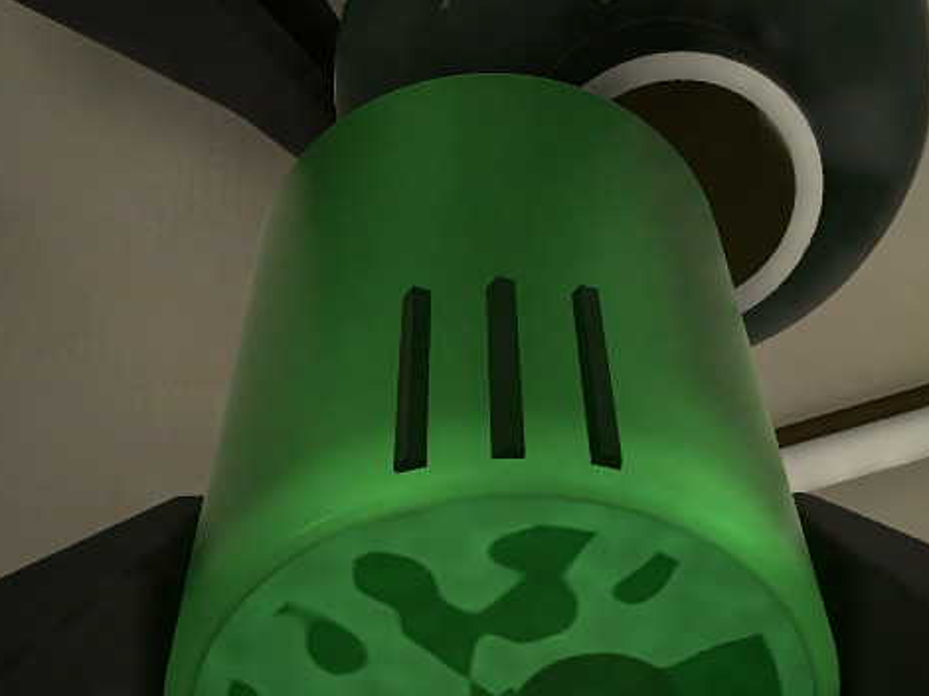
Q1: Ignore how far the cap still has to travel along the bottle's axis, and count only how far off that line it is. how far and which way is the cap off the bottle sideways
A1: 16.2 mm left

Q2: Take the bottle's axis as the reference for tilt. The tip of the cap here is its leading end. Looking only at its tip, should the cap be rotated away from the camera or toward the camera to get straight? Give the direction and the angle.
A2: Away from the camera, 8°

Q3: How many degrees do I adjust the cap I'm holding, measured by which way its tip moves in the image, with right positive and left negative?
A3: -2°
